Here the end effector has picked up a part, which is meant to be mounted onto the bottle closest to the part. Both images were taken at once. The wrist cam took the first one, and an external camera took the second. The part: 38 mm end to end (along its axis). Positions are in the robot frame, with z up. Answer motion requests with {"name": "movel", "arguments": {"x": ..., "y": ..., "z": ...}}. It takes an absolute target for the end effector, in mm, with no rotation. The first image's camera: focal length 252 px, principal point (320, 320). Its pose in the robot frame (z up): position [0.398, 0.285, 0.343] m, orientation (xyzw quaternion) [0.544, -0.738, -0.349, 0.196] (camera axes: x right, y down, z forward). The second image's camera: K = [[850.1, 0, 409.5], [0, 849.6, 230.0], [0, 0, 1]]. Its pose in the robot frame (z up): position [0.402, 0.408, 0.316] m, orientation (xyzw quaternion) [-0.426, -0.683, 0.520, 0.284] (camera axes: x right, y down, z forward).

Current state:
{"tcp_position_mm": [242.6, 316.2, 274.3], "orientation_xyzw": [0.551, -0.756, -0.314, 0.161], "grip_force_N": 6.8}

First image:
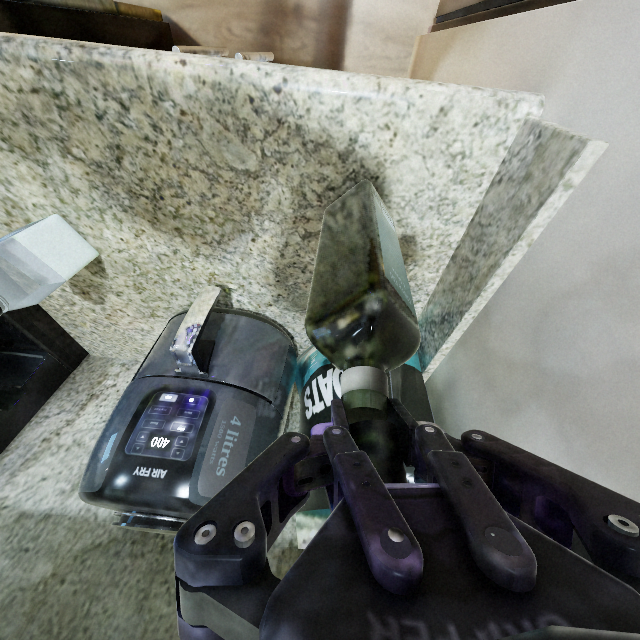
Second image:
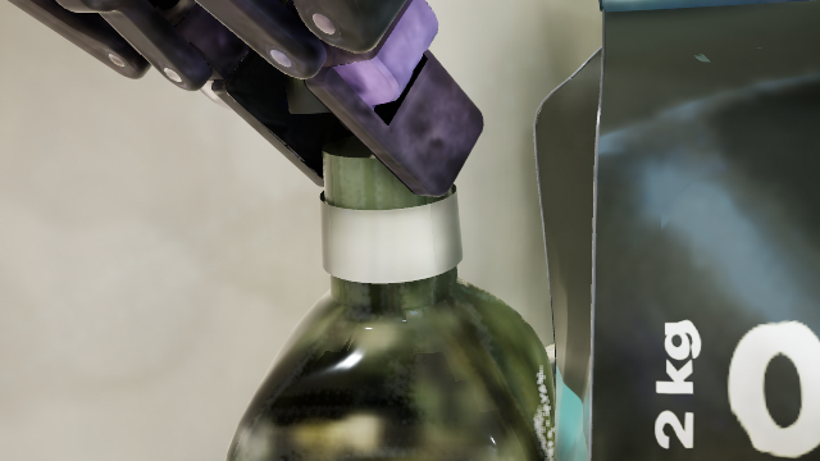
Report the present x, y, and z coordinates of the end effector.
[242.6, 316.2, 274.3]
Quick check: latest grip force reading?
6.8 N
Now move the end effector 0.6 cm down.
{"name": "movel", "arguments": {"x": 242.6, "y": 316.2, "z": 268.3}}
